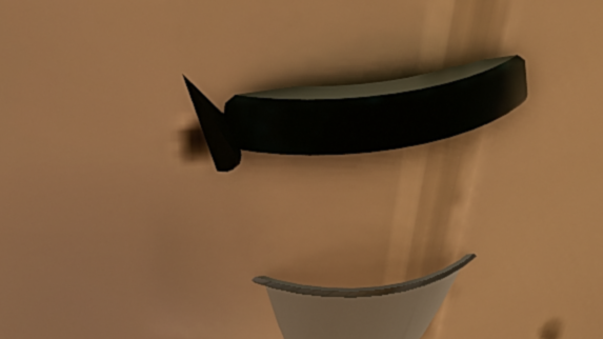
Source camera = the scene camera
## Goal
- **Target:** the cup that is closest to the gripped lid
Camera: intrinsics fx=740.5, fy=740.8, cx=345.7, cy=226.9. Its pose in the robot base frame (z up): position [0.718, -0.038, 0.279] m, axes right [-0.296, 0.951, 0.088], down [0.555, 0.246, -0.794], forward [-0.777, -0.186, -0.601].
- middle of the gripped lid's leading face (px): (336, 60)
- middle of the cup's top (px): (331, 177)
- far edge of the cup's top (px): (337, 98)
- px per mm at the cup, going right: 4.4
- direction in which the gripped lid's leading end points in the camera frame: [0.04, 0.83, 0.55]
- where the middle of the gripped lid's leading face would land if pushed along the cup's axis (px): (326, 178)

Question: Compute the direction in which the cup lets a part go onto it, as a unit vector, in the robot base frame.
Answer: [0.00, 0.00, -1.00]

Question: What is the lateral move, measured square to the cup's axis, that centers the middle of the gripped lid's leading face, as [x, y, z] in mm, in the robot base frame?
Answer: [-0.8, 0.9, 0.0]

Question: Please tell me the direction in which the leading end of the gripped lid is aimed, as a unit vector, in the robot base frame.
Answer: [0.02, 0.14, -0.99]

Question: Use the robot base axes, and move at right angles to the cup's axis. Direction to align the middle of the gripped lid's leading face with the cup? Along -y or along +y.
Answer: +y

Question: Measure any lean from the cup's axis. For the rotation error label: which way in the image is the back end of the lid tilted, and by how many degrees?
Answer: Left, 8°

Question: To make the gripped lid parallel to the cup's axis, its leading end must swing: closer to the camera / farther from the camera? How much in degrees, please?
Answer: farther, 3°

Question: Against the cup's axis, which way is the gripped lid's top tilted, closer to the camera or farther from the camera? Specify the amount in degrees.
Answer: farther, 3°
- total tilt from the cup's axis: 8°
